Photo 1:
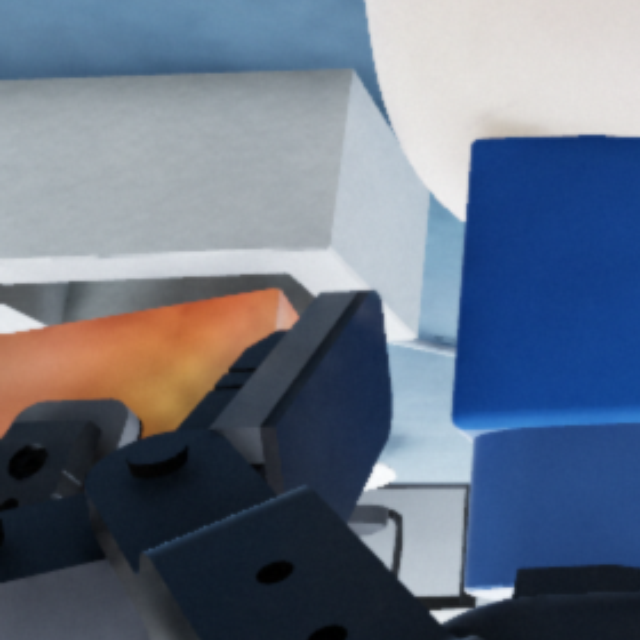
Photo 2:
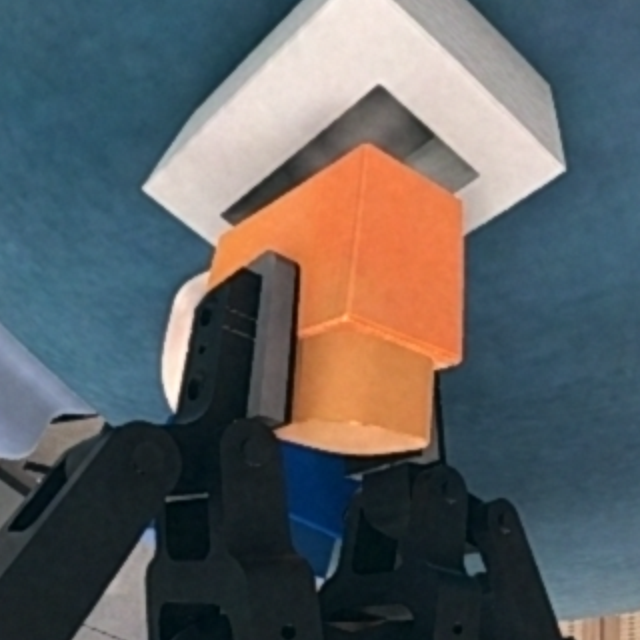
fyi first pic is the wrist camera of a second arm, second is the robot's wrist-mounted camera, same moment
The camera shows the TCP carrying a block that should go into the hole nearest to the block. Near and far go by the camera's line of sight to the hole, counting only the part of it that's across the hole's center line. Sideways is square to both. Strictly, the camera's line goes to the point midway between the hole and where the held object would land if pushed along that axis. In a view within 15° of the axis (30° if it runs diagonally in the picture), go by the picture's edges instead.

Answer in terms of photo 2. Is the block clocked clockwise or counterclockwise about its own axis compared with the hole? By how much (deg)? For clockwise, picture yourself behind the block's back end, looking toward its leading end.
Counterclockwise, 0.4 degrees
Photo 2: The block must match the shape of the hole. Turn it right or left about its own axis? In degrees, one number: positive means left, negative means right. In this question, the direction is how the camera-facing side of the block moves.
-0.4
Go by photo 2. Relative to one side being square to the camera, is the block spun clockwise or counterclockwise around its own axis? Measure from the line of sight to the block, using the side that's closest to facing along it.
Clockwise
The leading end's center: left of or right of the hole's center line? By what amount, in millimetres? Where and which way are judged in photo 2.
Left, 1 mm
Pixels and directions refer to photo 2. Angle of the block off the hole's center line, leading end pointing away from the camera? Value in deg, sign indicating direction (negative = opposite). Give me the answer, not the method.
-13.5
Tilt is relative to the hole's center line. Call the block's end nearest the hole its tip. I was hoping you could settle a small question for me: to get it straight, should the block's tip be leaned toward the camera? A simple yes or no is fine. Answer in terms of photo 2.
No
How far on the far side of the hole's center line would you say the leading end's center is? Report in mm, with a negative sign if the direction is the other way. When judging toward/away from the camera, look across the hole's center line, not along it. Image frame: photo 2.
0
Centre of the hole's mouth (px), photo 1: (165,303)
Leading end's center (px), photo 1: (159,347)
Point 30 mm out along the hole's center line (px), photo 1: (138,441)
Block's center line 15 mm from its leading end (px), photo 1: (148,410)
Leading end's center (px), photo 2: (330,222)
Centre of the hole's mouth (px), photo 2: (339,199)
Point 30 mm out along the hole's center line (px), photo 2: (314,283)
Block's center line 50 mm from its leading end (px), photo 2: (301,415)
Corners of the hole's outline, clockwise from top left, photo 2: (218,215), (379,82), (481,175), (309,283)
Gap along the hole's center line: 10 mm
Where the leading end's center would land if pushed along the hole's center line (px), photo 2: (337,198)
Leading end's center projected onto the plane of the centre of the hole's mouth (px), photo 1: (167,304)
